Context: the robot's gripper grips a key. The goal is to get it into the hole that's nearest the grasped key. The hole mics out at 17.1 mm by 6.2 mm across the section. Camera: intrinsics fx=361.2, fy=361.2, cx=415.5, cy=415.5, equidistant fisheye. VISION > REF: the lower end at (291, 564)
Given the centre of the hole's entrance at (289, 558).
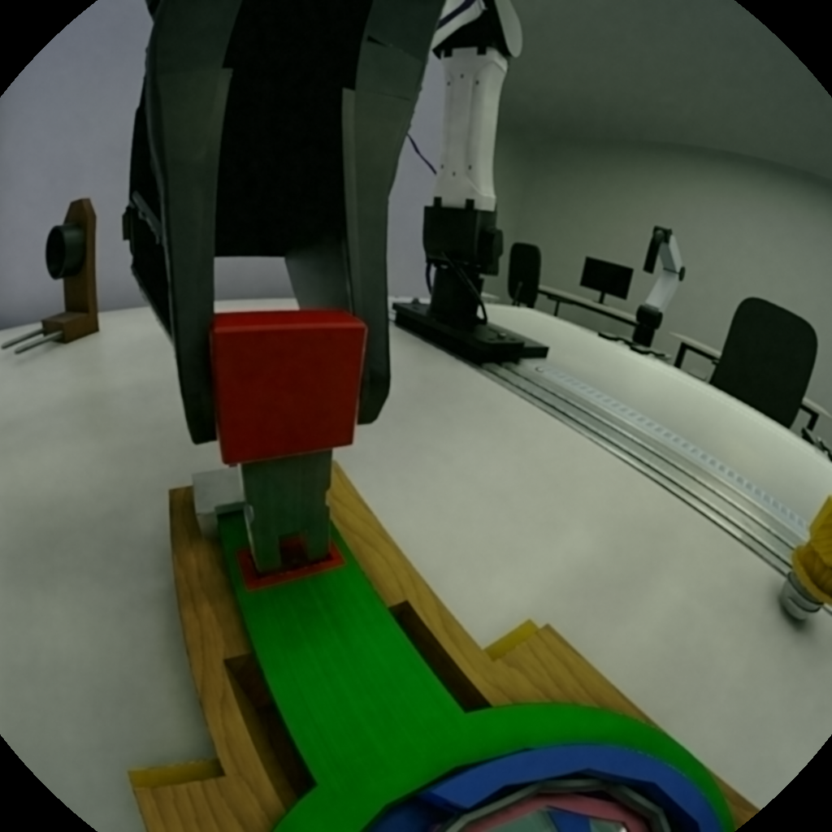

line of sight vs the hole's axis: 40°
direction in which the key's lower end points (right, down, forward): [-0.17, 0.88, 0.44]
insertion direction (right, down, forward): [-0.15, 0.88, 0.44]
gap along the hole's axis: 0.8 mm
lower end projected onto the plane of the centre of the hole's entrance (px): (292, 566)
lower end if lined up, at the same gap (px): (289, 556)
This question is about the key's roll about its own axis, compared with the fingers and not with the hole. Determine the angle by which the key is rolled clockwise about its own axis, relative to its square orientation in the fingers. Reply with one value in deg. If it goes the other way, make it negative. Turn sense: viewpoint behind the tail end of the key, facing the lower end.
-1
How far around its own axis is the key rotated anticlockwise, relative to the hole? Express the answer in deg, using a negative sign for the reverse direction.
-1
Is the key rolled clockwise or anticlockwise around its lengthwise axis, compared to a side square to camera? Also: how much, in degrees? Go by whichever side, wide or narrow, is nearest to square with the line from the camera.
anticlockwise, 14°
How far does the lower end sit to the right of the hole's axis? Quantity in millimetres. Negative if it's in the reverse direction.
+0.3
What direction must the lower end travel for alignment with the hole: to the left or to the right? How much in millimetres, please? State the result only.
left, 0.3 mm
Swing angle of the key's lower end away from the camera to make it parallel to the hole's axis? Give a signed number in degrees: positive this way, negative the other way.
0
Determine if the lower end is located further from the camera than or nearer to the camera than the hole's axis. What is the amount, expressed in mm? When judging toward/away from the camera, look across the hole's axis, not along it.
nearer, 2.3 mm
